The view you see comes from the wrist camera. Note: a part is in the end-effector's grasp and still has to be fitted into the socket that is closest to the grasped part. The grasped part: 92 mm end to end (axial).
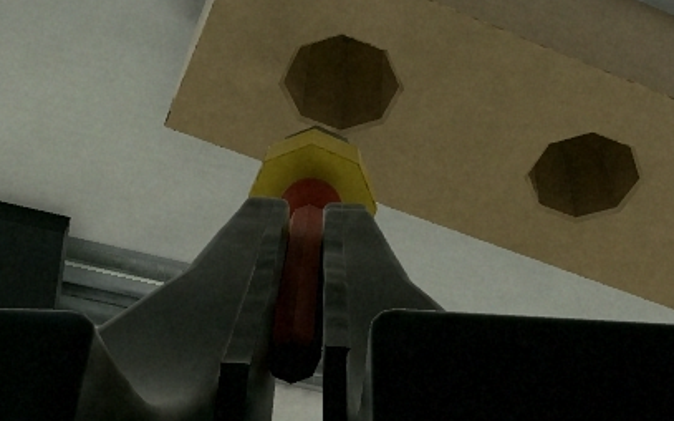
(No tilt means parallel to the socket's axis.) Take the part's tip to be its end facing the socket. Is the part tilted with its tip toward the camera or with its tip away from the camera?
It's tilted 26° with its tip away from the camera.

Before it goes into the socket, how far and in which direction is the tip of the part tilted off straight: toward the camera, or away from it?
26° away from the camera

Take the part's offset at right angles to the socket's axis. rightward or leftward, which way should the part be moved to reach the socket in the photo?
rightward

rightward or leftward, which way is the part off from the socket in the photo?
leftward

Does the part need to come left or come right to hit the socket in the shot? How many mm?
Right, 3.6 mm
